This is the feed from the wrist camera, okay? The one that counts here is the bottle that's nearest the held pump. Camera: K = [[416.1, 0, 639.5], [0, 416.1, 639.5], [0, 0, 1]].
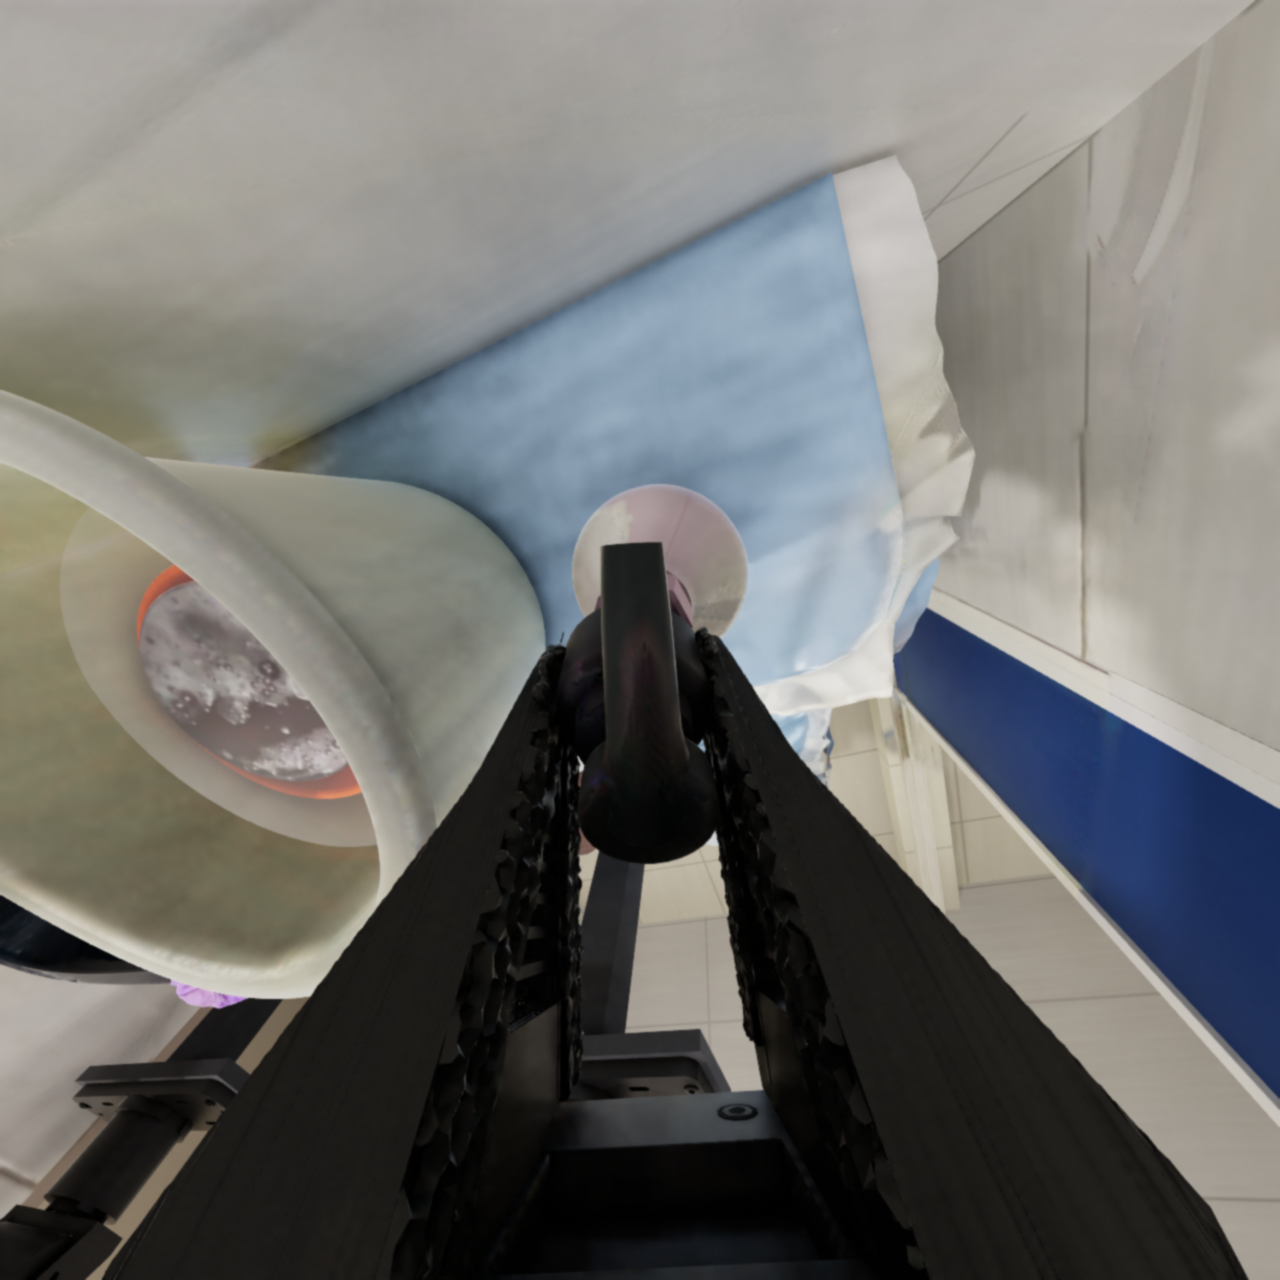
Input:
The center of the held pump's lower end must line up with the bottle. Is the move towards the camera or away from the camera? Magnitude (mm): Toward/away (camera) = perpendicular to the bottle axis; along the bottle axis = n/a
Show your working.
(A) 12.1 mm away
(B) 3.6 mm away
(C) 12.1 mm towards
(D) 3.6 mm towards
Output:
Leading end at [633, 663], bottle at [639, 630]
Gap along the axis ≈ 11.1 mm
Pushed straight on, it lands at [639, 644]
Its miss has a component of 13.6 px away from the camera
Scale that way ≈ 3.75 px/mm
Offset = 13.6 / 3.75 = 3.6 mm
Answer: D

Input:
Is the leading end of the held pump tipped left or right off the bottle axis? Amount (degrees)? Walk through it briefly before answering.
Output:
Leading end at [633, 663]
30 mm back along its center line: [635, 767]
If it were straight, that would be at [609, 748]
The difference has a component of 30.9 px right
At about 6.33 px/mm, that's 30.9 / 6.33 = 4.9 mm
Its back end leans asin(4.9 / 30) = 9° that way, so its leading end points left
Answer: Left, 9°

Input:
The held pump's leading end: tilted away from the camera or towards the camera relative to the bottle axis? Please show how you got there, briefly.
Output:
Leading end at [633, 663]
30 mm back along its center line: [635, 767]
If it were straight, that would be at [609, 748]
The difference has a component of 13.4 px away from the camera
At about 5.08 px/mm, that's 13.4 / 5.08 = 2.6 mm
Its back end leans asin(2.6 / 30) = 5° that way, so its leading end points towards the camera
Answer: Towards

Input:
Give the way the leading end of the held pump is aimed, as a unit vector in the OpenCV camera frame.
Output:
[-0.02, -0.50, 0.86]
